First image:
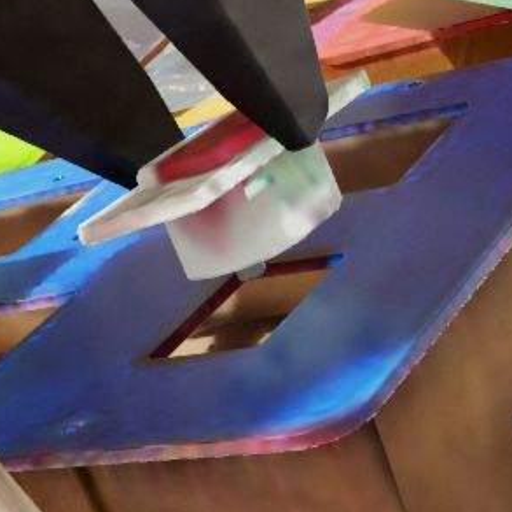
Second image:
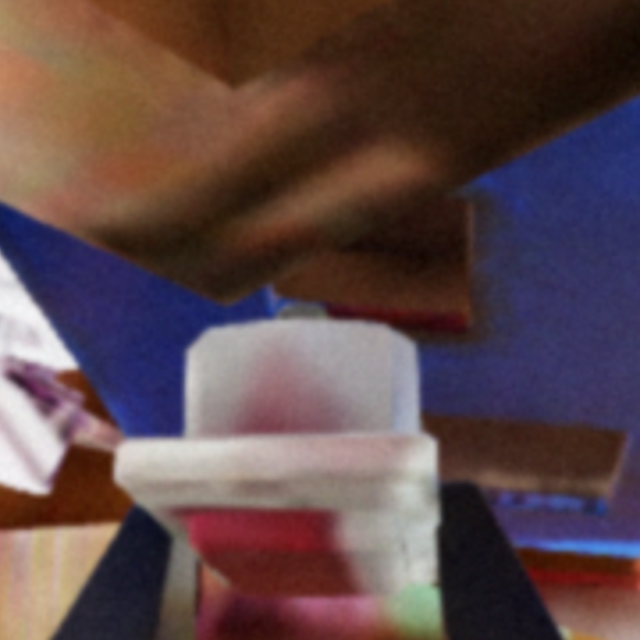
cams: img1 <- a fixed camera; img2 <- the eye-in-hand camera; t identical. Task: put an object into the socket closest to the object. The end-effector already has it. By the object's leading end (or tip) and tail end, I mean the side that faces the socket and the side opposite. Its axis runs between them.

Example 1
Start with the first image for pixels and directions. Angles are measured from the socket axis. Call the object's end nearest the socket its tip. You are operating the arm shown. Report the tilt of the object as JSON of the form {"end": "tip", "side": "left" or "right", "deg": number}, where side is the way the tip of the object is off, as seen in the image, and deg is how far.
{"end": "tip", "side": "right", "deg": 4}
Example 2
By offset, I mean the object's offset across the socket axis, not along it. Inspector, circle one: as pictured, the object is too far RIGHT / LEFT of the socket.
Right
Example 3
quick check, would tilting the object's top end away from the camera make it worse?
yes
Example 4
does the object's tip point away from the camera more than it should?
no
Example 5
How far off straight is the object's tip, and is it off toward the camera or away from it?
6°, toward the camera
